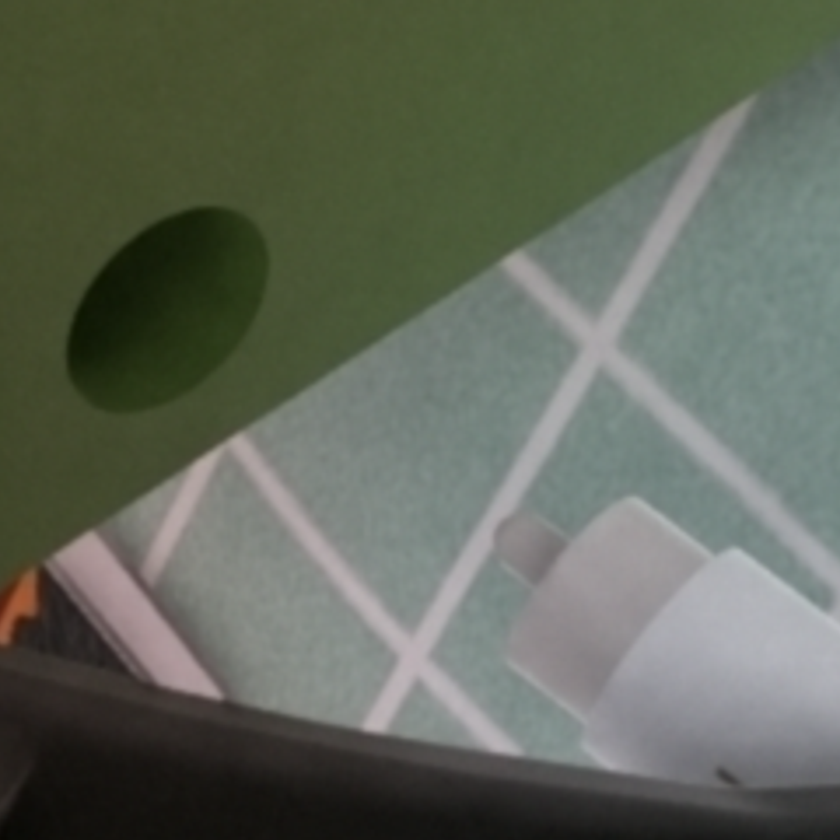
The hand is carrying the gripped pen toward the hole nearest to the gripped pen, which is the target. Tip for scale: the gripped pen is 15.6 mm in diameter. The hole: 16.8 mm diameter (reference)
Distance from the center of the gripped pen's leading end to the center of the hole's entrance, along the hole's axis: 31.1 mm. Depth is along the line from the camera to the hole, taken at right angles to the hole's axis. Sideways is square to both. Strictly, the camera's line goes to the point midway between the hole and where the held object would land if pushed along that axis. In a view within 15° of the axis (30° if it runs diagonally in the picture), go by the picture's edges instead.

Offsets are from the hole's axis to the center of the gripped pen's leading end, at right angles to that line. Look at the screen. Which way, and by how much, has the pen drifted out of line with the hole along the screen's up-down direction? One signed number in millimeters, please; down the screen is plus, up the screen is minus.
-2.9 mm
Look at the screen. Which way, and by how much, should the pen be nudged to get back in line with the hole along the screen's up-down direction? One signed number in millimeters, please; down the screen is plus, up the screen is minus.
+2.9 mm
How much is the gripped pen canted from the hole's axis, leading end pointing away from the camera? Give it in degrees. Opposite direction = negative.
-12
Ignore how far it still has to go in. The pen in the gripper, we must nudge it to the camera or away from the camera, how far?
Away from the camera, 1.9 mm.
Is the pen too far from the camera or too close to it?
Too close to the camera, by 1.9 mm.
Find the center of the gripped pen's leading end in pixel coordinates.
(499,523)
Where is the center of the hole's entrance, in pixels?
(171,311)
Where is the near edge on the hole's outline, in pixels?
(107,261)
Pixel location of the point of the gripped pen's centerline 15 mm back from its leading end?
(684,665)
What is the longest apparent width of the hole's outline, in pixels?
246
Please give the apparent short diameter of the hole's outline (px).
153
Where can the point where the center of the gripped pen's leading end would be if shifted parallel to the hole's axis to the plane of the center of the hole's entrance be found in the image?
(186,268)
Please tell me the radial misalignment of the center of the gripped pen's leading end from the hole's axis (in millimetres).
3.5
